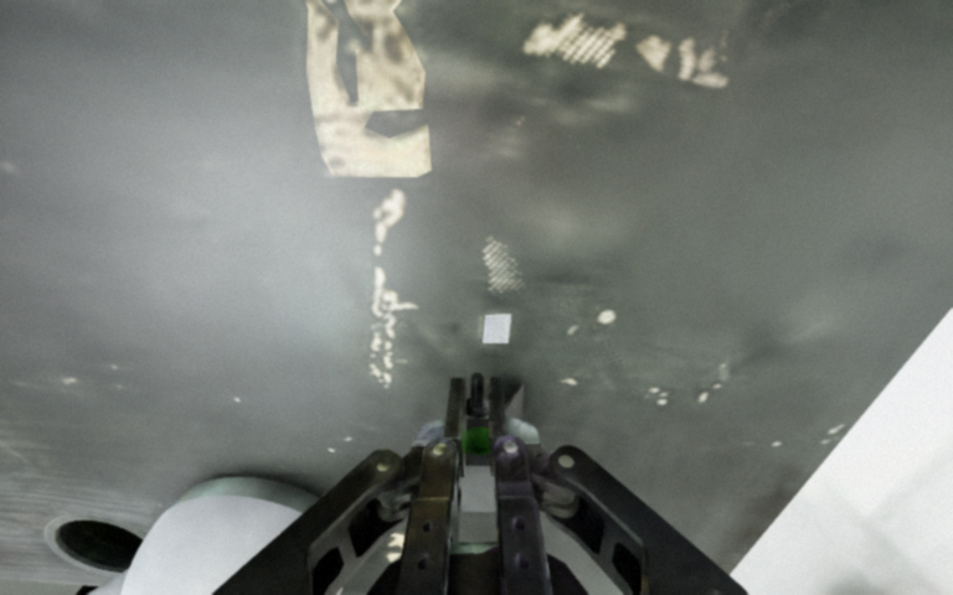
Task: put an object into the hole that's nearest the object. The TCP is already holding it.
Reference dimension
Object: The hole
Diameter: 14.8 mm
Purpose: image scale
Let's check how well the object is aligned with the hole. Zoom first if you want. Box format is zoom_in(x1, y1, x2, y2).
zoom_in(420, 340, 550, 470)
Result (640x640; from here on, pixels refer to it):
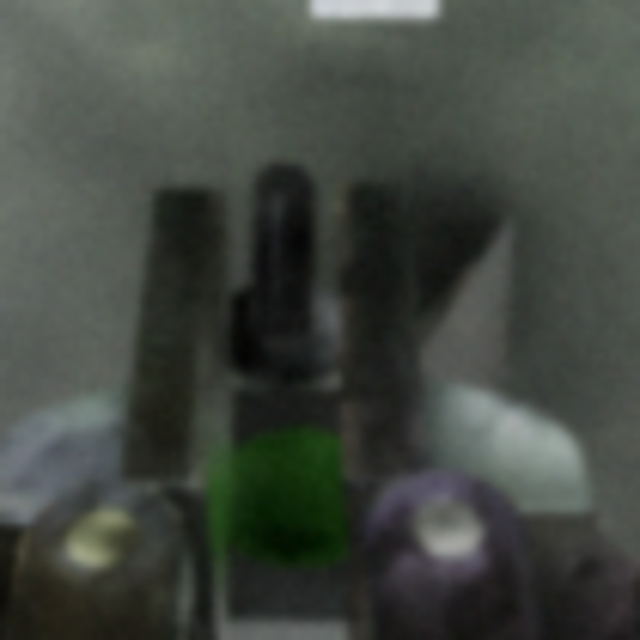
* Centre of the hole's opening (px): (297, 495)
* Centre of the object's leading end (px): (280, 363)
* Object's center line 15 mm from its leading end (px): (282, 236)
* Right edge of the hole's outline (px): (371, 495)
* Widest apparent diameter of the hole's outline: 147 px
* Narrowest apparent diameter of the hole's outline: 117 px
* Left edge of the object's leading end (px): (221, 363)
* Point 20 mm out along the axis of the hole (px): (296, 344)
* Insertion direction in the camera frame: [0.01, 0.90, 0.44]
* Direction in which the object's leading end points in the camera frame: [-0.02, 0.93, 0.37]
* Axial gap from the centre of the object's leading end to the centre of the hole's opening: 15.4 mm
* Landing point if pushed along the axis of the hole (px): (281, 478)
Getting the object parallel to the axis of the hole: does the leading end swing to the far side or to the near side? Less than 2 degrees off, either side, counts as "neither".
Far side
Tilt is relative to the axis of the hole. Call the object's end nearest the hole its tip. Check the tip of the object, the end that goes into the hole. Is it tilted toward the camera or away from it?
Toward the camera
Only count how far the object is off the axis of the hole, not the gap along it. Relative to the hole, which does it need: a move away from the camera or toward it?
toward
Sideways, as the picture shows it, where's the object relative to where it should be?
Too far left
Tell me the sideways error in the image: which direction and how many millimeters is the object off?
Left, 1.6 mm
